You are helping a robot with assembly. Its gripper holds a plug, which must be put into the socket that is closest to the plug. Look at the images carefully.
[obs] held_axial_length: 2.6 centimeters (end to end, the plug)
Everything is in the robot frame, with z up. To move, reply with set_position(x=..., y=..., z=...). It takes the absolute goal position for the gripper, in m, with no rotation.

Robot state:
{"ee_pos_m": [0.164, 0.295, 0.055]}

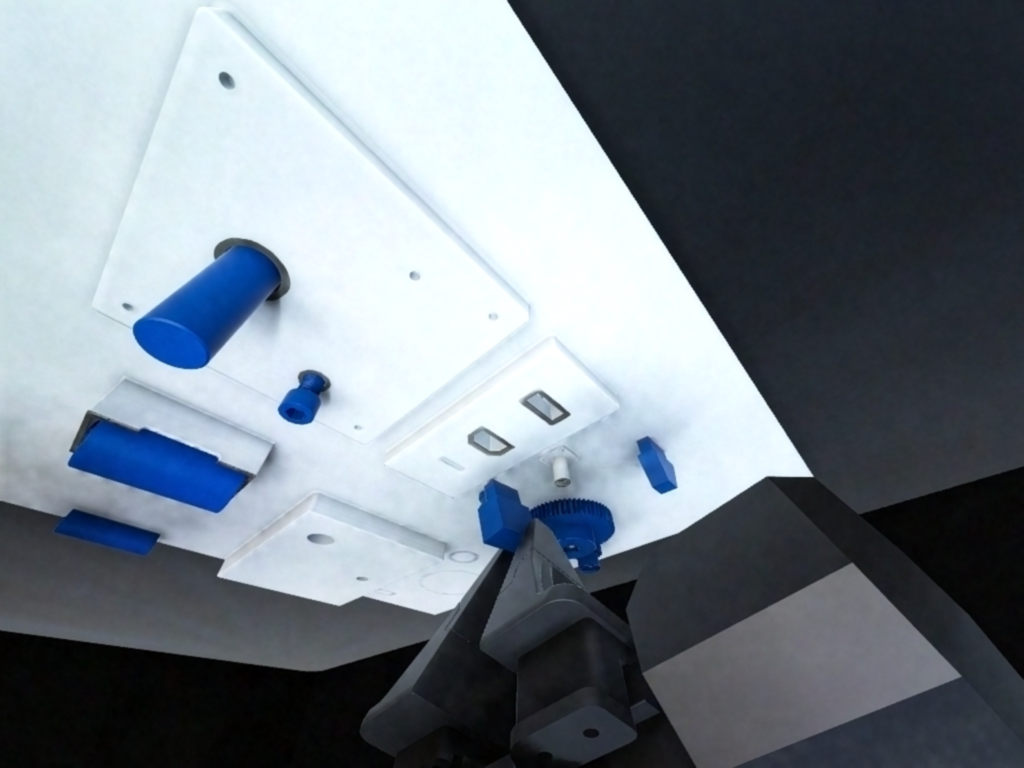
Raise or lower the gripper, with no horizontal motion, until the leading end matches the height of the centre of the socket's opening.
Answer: set_position(x=0.164, y=0.295, z=0.033)

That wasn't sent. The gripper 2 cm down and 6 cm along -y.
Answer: set_position(x=0.164, y=0.235, z=0.035)
